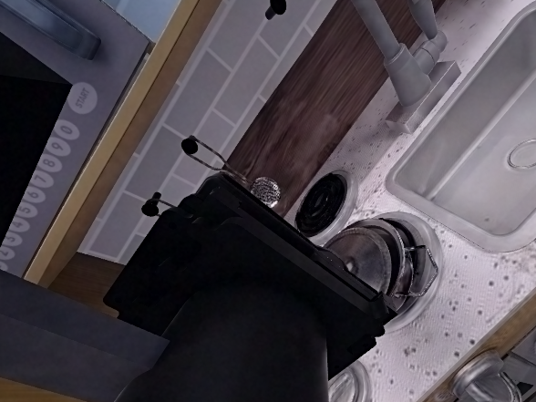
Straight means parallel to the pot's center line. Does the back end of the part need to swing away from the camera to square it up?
Yes
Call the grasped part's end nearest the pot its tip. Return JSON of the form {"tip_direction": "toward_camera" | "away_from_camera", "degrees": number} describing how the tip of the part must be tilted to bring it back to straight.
{"tip_direction": "toward_camera", "degrees": 3}
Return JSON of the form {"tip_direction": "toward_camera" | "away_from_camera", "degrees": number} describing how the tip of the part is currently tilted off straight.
{"tip_direction": "away_from_camera", "degrees": 3}
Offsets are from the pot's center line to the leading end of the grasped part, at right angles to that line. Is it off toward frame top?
No
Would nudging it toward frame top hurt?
No
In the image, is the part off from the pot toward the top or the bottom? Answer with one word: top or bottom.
bottom
